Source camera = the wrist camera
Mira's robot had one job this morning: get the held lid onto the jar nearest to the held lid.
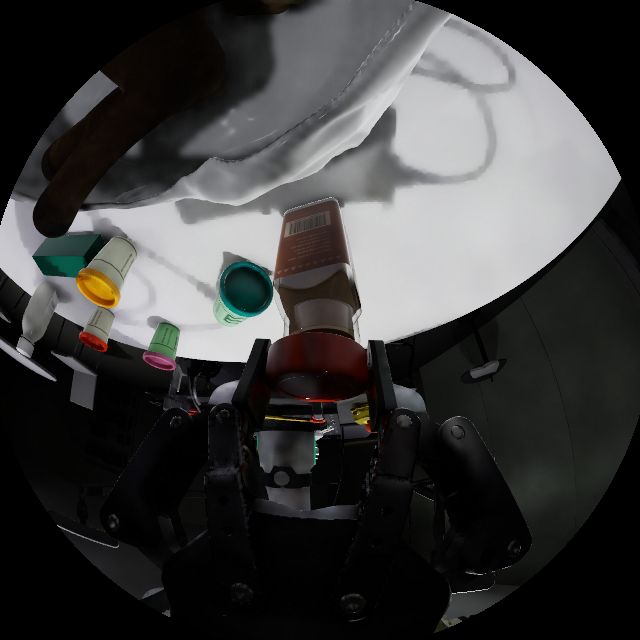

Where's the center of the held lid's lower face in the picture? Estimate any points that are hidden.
[317, 357]

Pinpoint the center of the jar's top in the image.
[321, 345]

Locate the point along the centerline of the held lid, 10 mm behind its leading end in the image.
[316, 378]

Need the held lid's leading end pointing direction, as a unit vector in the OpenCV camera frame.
[0.04, -0.81, 0.58]

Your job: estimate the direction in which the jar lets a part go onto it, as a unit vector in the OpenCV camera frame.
[-0.03, -0.83, 0.55]

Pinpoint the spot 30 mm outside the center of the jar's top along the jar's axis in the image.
[324, 406]

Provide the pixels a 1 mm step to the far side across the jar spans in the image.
0.9

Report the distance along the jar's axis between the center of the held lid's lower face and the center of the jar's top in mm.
8.8 mm

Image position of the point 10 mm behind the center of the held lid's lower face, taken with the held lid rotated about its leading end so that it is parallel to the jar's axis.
[318, 378]

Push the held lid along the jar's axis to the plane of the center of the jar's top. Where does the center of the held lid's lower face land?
[316, 340]

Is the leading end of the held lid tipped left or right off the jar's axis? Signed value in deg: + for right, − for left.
4.0

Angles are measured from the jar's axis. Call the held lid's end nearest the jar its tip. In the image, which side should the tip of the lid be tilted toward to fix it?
Left

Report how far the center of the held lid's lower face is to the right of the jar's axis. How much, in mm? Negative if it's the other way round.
-2.2

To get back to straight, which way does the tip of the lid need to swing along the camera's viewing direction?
Toward the camera

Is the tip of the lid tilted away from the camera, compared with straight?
Yes

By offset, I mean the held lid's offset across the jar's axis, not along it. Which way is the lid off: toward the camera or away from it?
Toward the camera, 5.6 mm.

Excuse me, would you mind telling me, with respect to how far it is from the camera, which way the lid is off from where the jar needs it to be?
Too near the camera
